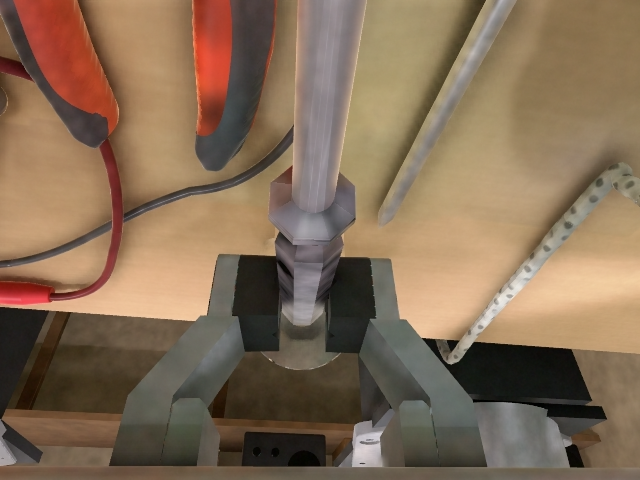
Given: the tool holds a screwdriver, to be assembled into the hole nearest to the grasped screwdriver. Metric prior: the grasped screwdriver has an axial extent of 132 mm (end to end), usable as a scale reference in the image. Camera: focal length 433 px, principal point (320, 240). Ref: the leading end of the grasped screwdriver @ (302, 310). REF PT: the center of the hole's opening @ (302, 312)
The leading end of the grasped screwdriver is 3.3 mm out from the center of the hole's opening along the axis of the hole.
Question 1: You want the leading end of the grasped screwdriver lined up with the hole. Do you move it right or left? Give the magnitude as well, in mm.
0.1 mm right
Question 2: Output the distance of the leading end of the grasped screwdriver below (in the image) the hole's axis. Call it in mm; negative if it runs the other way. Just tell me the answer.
-0.4
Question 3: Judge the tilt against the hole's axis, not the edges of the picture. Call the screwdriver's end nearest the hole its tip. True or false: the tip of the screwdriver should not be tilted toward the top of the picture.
False
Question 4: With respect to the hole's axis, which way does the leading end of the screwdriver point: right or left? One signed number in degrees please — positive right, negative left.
-0.6
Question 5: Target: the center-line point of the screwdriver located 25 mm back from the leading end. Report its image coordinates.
(304, 288)
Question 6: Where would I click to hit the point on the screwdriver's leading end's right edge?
(318, 310)
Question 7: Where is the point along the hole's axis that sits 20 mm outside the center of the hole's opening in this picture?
(302, 305)
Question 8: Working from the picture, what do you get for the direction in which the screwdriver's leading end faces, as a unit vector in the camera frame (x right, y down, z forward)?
[-0.06, 0.36, 0.93]
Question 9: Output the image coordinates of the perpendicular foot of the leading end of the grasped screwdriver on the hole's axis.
(302, 311)
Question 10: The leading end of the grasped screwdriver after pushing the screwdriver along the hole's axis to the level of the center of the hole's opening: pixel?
(301, 311)
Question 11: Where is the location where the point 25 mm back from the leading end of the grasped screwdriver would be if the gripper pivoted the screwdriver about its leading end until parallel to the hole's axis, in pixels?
(303, 300)
